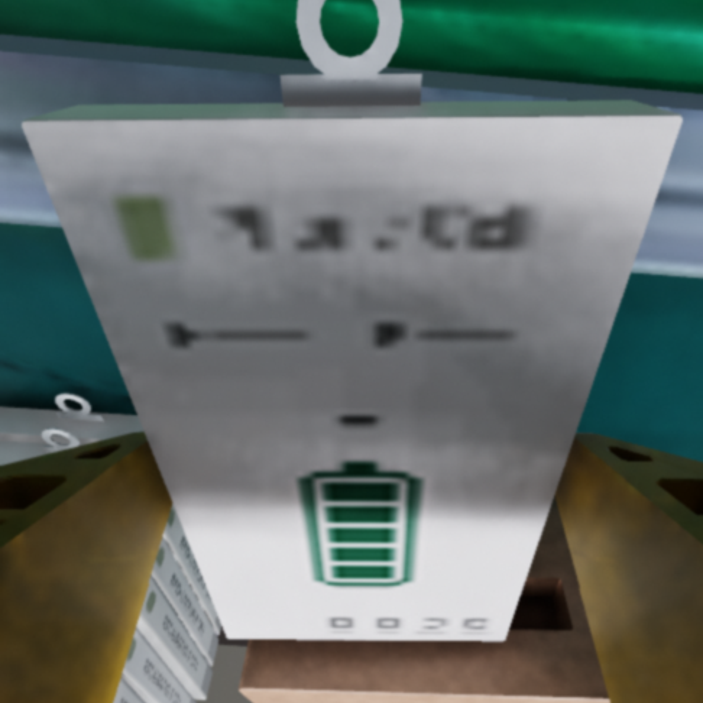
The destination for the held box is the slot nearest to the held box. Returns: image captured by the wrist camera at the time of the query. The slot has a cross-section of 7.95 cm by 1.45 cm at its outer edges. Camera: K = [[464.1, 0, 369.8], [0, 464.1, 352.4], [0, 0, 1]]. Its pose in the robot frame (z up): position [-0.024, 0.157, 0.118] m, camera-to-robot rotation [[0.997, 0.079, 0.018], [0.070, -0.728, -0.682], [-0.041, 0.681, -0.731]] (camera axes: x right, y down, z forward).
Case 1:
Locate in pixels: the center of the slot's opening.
(432, 601)

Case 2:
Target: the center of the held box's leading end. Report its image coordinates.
(365, 617)

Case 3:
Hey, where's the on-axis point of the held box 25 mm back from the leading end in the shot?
(364, 569)

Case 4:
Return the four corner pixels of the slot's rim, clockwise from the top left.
(307, 576), (560, 578), (573, 630), (301, 625)

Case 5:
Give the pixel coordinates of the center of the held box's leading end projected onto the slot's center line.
(432, 594)

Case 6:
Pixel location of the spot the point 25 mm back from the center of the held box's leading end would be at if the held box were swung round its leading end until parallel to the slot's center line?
(356, 583)

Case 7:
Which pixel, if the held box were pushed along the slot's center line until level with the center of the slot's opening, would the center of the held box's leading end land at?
(367, 623)

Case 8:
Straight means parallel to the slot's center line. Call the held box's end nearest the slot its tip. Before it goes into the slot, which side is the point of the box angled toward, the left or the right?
It's angled toward the left.

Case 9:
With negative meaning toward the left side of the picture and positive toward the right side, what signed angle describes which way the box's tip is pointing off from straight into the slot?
-5°

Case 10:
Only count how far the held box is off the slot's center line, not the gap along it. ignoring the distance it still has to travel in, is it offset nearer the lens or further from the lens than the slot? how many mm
nearer the lens, 3.7 mm

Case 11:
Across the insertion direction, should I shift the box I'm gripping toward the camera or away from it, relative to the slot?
I should shift it away from the camera.

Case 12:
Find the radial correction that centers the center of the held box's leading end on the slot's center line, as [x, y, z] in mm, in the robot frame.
[19.3, 3.1, -6.3]

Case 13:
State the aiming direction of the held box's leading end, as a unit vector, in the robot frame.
[0.08, -0.99, 0.14]

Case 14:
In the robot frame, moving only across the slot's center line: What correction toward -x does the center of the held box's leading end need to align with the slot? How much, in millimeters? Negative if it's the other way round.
-19.3

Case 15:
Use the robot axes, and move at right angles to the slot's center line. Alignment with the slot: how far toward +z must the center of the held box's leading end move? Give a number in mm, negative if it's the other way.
-6.3

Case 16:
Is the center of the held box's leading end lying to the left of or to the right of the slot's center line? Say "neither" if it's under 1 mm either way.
left

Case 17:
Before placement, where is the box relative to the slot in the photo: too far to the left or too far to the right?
It's too far to the left.

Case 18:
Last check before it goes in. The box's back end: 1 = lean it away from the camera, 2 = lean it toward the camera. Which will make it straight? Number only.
2

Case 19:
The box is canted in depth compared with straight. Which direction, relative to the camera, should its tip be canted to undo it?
Away from the camera

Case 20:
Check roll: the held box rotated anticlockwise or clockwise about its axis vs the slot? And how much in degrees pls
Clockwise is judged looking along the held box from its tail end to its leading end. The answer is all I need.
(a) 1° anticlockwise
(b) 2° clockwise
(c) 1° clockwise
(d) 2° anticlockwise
d

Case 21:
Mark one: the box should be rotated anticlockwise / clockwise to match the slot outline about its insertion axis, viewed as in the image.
clockwise
